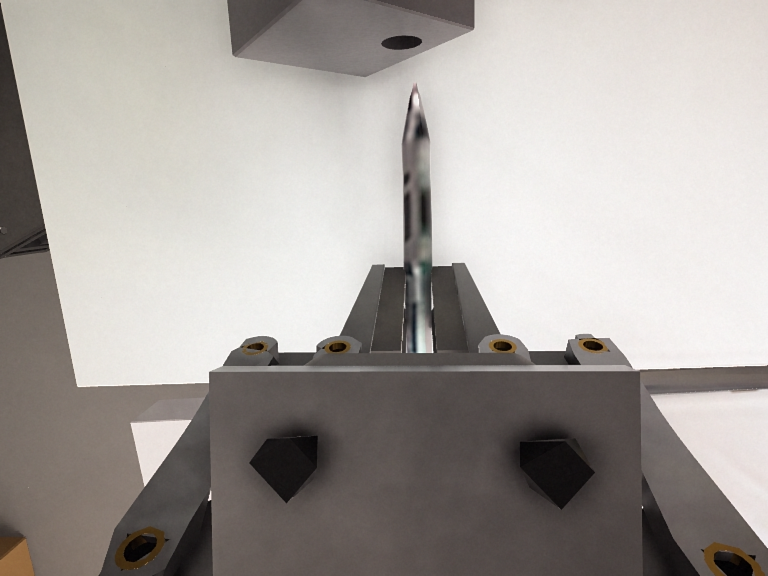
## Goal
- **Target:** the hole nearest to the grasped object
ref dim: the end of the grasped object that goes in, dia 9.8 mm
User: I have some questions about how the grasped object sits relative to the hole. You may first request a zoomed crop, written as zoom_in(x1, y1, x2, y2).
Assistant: zoom_in(300, 0, 520, 220)
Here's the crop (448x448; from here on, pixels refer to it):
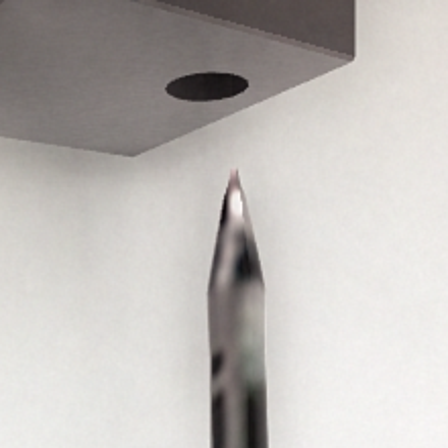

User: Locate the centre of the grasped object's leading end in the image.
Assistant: (234, 169)

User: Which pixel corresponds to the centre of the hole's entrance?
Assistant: (207, 87)

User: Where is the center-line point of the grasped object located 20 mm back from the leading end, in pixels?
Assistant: (235, 297)

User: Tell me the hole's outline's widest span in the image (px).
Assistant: 84

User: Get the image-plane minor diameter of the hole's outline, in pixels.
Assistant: 29

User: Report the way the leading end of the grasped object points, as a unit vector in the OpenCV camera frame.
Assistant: [-0.03, -0.98, -0.19]

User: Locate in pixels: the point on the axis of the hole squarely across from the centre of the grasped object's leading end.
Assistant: (208, 153)

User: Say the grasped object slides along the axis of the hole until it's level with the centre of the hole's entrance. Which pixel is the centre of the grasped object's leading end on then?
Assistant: (232, 108)

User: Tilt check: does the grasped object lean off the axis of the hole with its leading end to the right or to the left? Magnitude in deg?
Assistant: 1° right

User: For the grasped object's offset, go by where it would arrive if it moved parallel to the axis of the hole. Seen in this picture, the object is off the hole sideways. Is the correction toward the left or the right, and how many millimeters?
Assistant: Toward the left, 3.9 mm

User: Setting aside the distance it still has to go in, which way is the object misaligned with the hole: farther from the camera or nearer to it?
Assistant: Farther

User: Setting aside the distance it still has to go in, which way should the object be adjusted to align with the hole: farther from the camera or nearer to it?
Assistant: Nearer
